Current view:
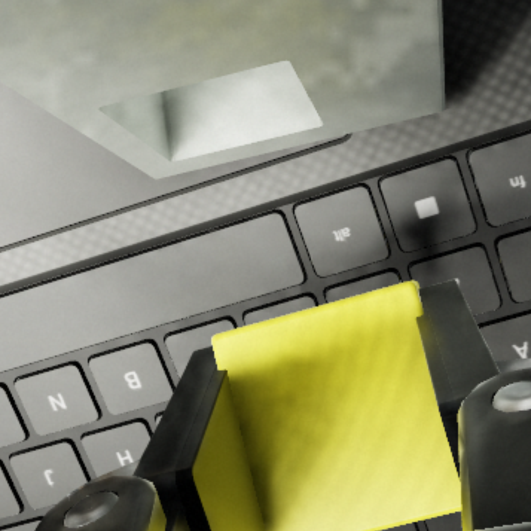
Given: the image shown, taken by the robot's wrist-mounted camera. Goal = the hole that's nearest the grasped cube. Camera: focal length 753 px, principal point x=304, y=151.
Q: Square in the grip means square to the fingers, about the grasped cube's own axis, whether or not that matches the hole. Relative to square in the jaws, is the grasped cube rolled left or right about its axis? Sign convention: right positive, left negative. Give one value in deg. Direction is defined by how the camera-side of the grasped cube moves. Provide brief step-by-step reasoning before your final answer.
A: Across its leading end, its midline runs from x=236, y=328 to x=415, y=279
Square in the fingers, that would run from x=235, y=328 to x=415, y=279
So it's rolled about 1° left
Final answer: -1

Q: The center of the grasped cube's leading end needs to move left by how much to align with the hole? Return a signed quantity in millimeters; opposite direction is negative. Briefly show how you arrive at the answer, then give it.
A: Leading end at x=324, y=304, hole at x=222, y=117
Gap along the axis ≈ 33.5 mm
Pushed straight in, it lands at x=287, y=106
Its miss has a component of 66.3 px right
Scale that way ≈ 5.96 px/mm
Offset = 66.3 / 5.96 = 11.1 mm
Final answer: +11.1

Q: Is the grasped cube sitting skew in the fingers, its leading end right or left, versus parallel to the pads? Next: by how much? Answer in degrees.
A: 0°

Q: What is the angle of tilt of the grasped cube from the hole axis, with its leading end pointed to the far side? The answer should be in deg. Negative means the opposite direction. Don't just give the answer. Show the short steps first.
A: If it were straight, the grasped cube would be seen about 84° from end-on
It's seen about 90° from end-on
Its tail end leans 90 - 84 = 6° to the far side, so its leading end points to the near side
Final answer: -6

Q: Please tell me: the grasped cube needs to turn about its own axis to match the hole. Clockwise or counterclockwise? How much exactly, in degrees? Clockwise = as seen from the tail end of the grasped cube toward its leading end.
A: 0°

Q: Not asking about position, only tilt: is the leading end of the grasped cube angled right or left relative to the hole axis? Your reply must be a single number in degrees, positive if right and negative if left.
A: -5

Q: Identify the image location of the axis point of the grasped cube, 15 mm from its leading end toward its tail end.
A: x=351, y=402

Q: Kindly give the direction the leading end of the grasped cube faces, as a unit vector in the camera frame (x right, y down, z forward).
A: [-0.26, -0.94, 0.20]

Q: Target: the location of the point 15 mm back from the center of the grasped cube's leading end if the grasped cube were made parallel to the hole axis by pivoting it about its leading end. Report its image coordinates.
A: x=343, y=404
